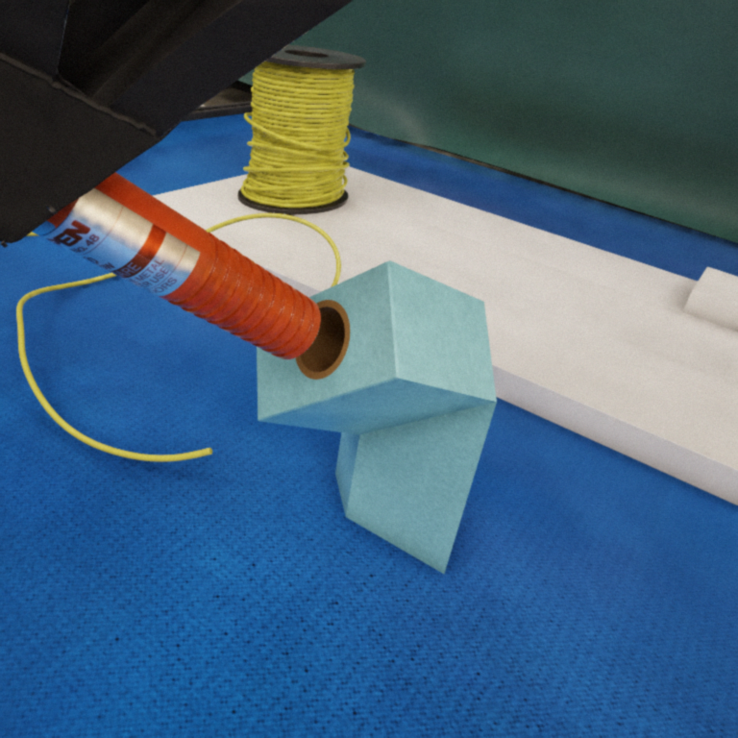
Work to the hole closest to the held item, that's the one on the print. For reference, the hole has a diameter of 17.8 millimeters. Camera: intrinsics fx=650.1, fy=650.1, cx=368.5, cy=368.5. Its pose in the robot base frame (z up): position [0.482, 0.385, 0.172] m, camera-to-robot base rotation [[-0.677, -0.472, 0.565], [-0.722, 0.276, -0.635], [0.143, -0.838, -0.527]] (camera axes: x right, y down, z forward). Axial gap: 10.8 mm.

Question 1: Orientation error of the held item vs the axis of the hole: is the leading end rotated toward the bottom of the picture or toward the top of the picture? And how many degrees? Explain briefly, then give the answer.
Leading end at x=296, y=329
50 mm back along its center line: x=129, y=232
If it were straight, that would be at x=105, y=276
The difference has a component of 48.3 px toward the top of the picture
At about 5.1 px/mm, that's 48.3 / 5.1 = 9.5 mm
Its rear end leans asin(9.5 / 50) = 11° that way, so its leading end points toward the bottom of the picture
Answer: 11° down

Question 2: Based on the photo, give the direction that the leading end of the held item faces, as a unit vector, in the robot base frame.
[-0.12, -0.80, -0.59]

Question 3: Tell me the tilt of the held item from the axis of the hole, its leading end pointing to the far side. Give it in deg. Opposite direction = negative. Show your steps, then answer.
If it were straight, the held item would be seen about 51° from end-on
It's seen about 48° from end-on
Its rear end leans 51 - 48 = 3° to the near side, so its leading end points to the far side
Answer: +3

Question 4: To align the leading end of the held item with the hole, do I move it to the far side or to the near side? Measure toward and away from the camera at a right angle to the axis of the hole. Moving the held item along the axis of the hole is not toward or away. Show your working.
Leading end at x=296, y=329, hole at x=321, y=339
Gap along the axis ≈ 10.8 mm
Pushed straight in, it lands at x=327, y=338
Its miss has a component of 5.9 px to the near side
Scale that way ≈ 2.49 px/mm
Offset = 5.9 / 2.49 = 2.4 mm
Answer: Far side

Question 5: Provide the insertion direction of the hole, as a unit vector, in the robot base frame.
[-0.13, -0.90, -0.42]

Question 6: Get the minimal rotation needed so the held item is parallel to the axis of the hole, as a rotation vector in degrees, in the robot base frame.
[-11, 2, 0]

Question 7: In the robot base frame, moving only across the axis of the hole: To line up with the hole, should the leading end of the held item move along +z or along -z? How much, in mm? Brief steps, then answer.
Move toward the bottom of the picture ≈ 0.8 mm, along [-0.26, 0.44, -0.86]
Move to the far side ≈ 2.4 mm, along [0.96, 0.00, -0.29]
z: 0.8 × -0.86 + 2.4 × -0.29 = -1.4 mm
Answer: 1.4 mm -z

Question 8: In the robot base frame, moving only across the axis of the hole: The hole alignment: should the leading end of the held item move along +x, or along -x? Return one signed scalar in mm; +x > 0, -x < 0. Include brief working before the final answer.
Move toward the bottom of the picture ≈ 0.8 mm, along [-0.26, 0.44, -0.86]
Move to the far side ≈ 2.4 mm, along [0.96, 0.00, -0.29]
x: 0.8 × -0.26 + 2.4 × 0.96 = 2.1 mm
Answer: +2.1

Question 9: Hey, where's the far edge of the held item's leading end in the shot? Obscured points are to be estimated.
x=275, y=323

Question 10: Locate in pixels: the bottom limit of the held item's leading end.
x=283, y=360

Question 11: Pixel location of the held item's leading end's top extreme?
x=309, y=299

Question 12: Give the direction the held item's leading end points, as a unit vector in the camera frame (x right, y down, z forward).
[0.57, 0.33, 0.75]
